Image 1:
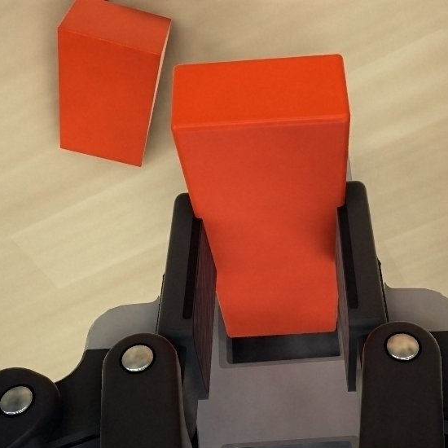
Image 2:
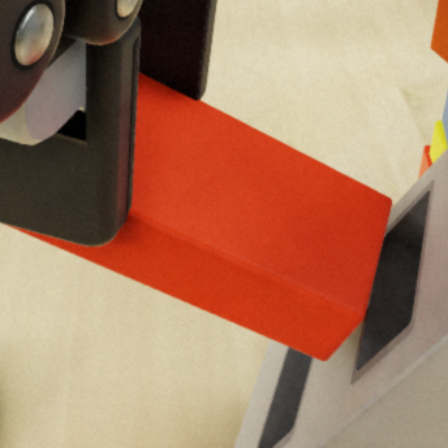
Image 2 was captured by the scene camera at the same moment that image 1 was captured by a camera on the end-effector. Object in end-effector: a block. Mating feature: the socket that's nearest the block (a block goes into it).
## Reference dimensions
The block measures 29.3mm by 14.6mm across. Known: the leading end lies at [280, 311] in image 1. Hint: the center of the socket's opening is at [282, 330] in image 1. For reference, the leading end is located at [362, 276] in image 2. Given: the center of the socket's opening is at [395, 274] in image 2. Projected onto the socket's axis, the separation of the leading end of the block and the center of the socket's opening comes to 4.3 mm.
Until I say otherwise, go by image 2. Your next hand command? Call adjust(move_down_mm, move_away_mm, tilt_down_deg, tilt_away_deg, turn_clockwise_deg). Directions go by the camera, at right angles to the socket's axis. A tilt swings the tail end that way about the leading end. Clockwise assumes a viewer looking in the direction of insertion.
adjust(-2.9, -3.0, -2, -4, 0)
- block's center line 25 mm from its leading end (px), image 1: [276, 268]
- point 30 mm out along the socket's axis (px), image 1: [275, 289]
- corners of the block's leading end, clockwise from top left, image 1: [227, 290], [331, 284], [336, 332], [227, 338]
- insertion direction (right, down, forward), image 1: [0.07, 0.45, 0.89]
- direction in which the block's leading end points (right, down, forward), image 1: [0.05, 0.51, 0.86]
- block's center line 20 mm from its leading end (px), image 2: [259, 227]
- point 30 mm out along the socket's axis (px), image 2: [241, 195]
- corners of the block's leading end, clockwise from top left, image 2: [395, 197], [365, 321], [325, 365], [360, 241]
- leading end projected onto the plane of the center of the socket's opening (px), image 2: [383, 286]
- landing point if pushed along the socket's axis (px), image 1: [281, 316]
